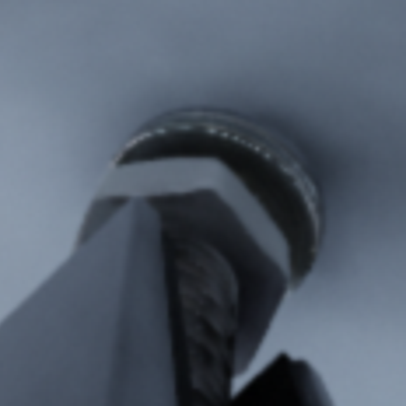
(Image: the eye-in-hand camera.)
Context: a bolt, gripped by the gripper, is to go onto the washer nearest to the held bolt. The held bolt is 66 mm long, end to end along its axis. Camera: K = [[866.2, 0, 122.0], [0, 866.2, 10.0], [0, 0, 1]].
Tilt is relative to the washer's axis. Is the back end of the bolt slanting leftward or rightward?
It slants rightward.
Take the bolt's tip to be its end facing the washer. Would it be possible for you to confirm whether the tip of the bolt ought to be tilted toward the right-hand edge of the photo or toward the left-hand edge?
It ought to be tilted toward the right-hand edge.
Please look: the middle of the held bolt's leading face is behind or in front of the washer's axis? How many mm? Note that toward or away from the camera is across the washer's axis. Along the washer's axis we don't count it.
In front, 0.5 mm
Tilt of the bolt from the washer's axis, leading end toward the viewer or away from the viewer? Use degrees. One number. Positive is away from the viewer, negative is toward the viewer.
+9.8
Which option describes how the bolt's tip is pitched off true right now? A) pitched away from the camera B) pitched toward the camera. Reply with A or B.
A
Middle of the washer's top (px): [204, 224]
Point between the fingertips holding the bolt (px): [144, 368]
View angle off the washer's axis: 37.2 degrees
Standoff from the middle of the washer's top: 8.8 mm
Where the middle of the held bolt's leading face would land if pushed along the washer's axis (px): [191, 215]
